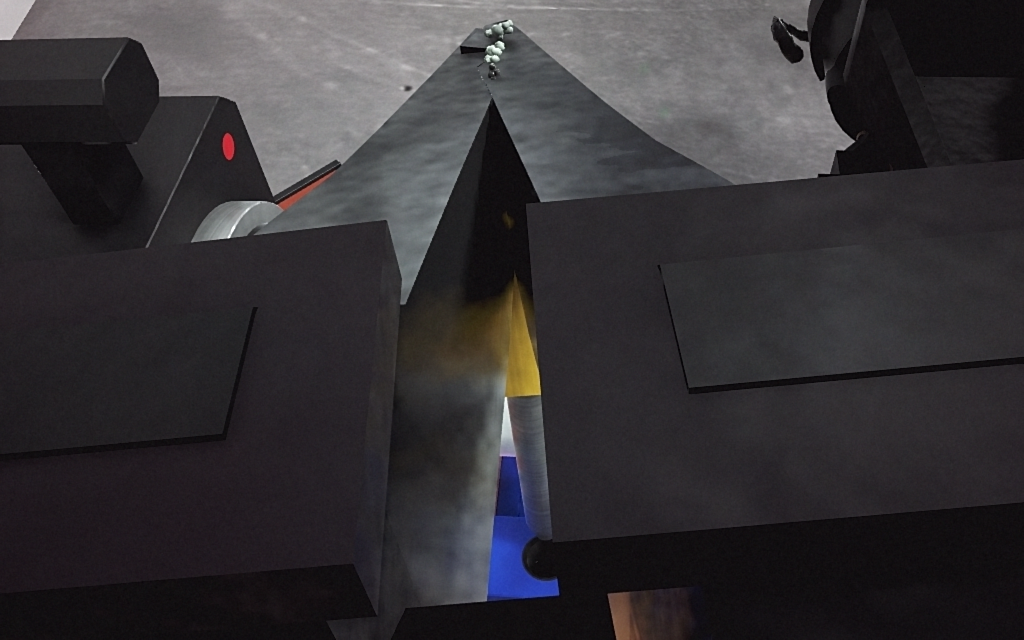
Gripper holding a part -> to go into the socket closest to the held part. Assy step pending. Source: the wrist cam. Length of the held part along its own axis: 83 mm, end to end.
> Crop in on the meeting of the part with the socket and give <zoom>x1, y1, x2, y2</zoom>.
<zoom>480, 450, 650, 620</zoom>
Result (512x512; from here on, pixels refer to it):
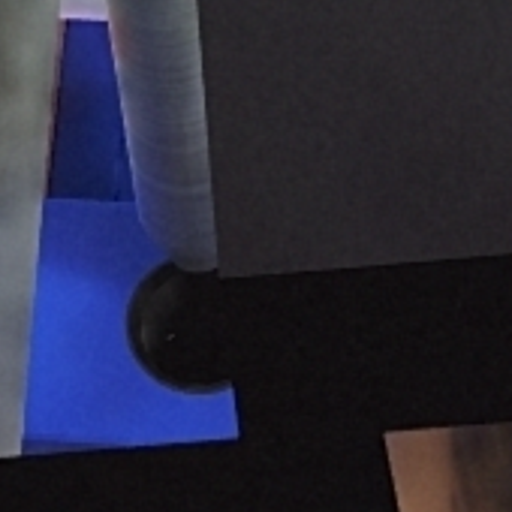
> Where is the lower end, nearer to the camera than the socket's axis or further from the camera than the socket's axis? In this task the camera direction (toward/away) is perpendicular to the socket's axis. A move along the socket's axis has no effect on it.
further
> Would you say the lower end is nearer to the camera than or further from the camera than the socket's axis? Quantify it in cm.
further, 0.40 cm
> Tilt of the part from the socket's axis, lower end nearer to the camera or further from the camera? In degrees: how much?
nearer, 3 degrees
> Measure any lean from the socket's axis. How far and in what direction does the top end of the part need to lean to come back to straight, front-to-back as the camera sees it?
3° toward the camera
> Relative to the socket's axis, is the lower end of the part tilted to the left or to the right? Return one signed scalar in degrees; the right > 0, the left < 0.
0
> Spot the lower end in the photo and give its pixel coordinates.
[199, 244]
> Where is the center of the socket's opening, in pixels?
[200, 322]
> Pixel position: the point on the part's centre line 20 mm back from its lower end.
[177, 71]
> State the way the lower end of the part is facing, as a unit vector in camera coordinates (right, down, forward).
[0.09, 0.67, 0.74]
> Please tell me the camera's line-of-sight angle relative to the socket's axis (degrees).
24 degrees
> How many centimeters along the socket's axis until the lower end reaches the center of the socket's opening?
0.27 cm
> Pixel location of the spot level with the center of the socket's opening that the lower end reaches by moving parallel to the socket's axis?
[201, 262]
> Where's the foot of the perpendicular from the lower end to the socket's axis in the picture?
[198, 304]
